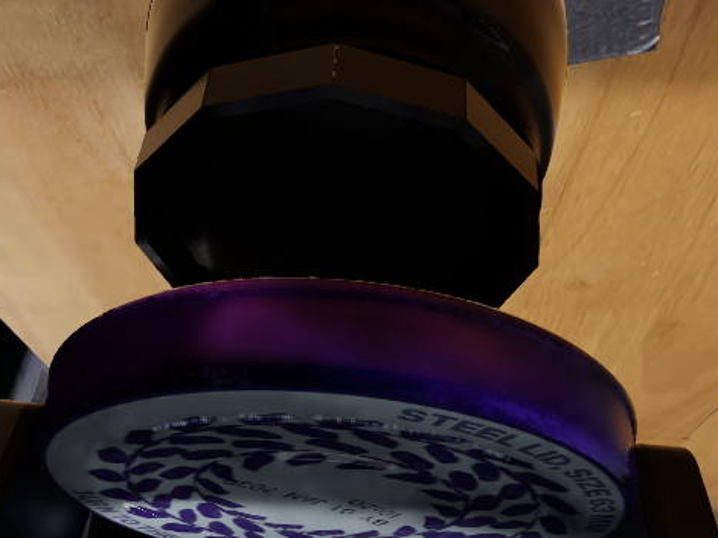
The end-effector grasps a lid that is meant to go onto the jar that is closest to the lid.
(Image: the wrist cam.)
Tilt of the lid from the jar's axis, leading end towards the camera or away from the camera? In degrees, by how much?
Away, 1.2°

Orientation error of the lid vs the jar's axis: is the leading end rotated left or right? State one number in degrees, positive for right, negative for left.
0.4

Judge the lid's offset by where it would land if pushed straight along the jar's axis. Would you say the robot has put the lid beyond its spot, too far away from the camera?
No

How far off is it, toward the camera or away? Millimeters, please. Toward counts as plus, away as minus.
+5 mm
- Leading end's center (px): [335, 439]
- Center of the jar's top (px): [333, 254]
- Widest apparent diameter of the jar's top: 415 px
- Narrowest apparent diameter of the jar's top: 260 px
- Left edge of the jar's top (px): [133, 236]
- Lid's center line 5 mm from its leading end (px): [331, 478]
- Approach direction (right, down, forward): [0.09, -0.88, 0.46]
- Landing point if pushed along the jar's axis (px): [351, 236]
